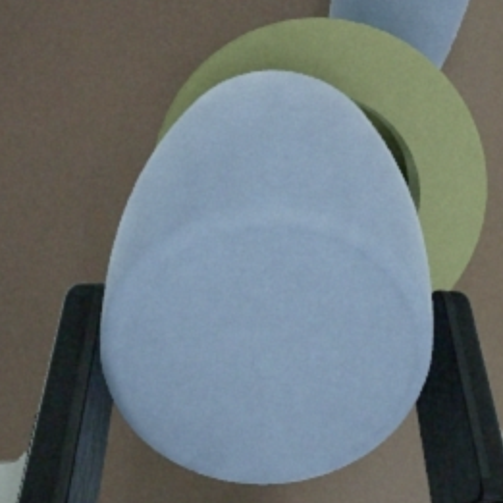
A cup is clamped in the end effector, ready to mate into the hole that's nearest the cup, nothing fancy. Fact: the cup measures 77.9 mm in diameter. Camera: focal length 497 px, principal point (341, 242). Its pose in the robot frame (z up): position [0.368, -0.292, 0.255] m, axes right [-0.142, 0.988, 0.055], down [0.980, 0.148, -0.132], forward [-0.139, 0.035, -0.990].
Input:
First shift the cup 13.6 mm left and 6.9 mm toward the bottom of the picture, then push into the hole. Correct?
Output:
No. That move goes the wrong way. Tilt the cup's tail end 6 degrees left and 8 degrees toward the top of the picture, pivoting on its leading end. Move the cup 13.6 mm right and 6.9 mm toward the bottom of the picture. Then guide it straight in.
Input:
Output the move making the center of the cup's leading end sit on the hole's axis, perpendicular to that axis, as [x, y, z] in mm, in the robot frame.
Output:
[4.4, 14.5, -1.8]
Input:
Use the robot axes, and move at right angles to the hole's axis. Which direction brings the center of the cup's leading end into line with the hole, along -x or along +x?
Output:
+x
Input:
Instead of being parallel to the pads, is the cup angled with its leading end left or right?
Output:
Right
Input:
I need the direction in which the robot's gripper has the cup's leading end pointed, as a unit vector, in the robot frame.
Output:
[-0.48, -0.13, -0.87]
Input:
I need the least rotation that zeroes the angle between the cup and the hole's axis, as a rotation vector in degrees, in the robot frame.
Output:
[7, -7, -3]
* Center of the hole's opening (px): (319, 198)
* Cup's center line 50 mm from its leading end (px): (276, 238)
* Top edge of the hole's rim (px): (318, 93)
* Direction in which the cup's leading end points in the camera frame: [-0.11, -0.38, 0.92]
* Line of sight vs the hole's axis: 9 degrees
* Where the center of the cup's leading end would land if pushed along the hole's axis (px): (283, 180)
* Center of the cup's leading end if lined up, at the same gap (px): (317, 206)
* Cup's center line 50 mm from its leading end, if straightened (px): (254, 212)
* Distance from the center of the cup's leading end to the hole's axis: 15.3 mm
